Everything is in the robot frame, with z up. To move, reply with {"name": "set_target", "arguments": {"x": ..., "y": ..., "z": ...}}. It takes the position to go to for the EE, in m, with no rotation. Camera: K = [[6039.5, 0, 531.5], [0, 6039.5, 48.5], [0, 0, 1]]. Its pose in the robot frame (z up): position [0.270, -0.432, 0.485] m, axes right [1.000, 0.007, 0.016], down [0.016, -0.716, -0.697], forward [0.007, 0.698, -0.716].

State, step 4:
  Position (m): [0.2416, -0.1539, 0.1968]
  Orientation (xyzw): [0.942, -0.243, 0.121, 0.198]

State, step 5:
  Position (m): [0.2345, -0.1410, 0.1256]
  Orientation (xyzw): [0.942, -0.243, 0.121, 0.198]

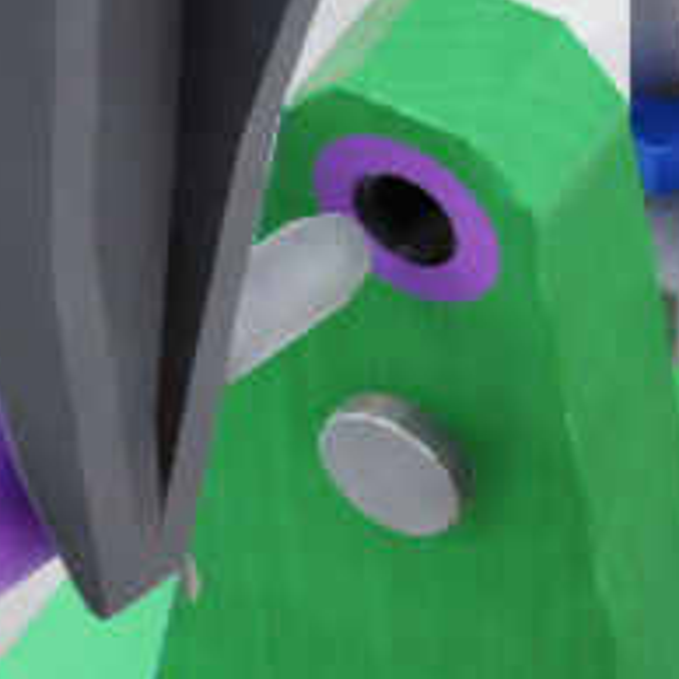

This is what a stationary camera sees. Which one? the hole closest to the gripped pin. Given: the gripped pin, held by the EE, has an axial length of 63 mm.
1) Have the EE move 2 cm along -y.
{"name": "set_target", "arguments": {"x": 0.2345, "y": -0.1610, "z": 0.1256}}

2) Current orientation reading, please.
[0.942, -0.243, 0.121, 0.198]
